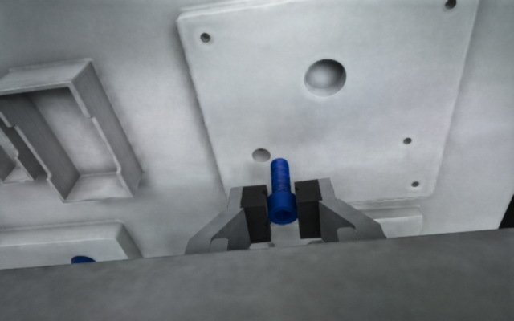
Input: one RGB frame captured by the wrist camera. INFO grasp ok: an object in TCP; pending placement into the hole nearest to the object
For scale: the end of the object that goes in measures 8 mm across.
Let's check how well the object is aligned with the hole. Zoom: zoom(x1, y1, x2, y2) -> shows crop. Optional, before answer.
zoom(220, 110, 350, 240)
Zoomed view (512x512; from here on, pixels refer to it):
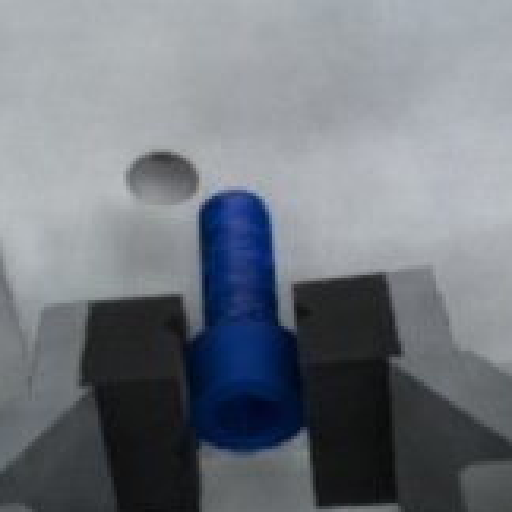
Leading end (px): (234, 214)
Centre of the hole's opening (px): (162, 181)
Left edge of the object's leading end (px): (198, 215)
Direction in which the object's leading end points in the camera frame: [-0.01, -0.71, 0.70]
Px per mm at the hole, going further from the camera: 6.1
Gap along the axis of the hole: 14.2 mm
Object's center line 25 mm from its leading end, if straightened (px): (238, 376)
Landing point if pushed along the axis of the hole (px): (231, 138)

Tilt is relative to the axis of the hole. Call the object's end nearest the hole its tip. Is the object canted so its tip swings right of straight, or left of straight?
Left

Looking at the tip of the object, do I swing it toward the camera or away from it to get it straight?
Away

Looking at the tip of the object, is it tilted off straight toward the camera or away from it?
Toward

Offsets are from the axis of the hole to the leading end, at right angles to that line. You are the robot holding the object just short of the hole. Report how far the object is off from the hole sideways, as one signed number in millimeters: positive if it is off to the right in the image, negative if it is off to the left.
+8.6 mm

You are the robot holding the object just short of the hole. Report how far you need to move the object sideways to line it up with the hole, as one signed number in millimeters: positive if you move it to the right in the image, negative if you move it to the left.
-8.6 mm

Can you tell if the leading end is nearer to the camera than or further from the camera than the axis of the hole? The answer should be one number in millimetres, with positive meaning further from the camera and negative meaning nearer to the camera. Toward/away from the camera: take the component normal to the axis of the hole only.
-6.8

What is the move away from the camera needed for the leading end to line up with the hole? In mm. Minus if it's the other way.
6.8
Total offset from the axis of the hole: 11.0 mm
